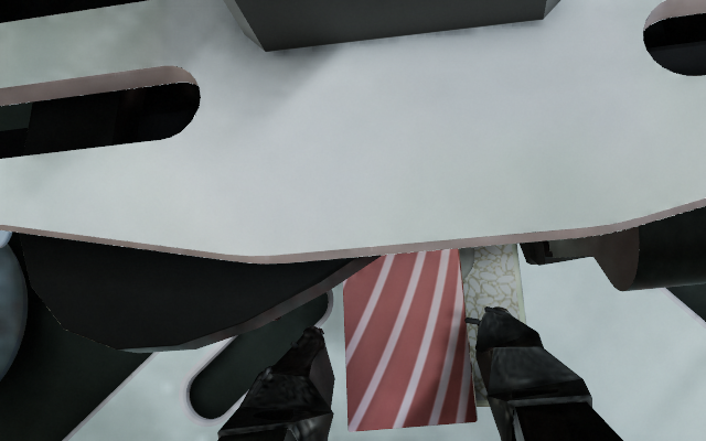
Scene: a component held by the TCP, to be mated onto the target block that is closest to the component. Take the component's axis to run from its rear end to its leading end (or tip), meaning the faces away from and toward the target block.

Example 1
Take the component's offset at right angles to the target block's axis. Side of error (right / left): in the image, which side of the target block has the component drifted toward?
Left
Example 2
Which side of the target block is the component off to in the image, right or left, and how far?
Left, 7.4 mm
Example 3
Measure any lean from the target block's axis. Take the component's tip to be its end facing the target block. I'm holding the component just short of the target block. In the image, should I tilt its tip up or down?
Up
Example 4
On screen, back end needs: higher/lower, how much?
Lower, 5°
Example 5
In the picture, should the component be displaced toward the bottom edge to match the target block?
No
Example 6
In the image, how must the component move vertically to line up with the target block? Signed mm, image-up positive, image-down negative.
+1.4 mm
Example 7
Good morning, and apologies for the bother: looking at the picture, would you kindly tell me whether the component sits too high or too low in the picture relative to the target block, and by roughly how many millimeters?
Too low, by 1.4 mm
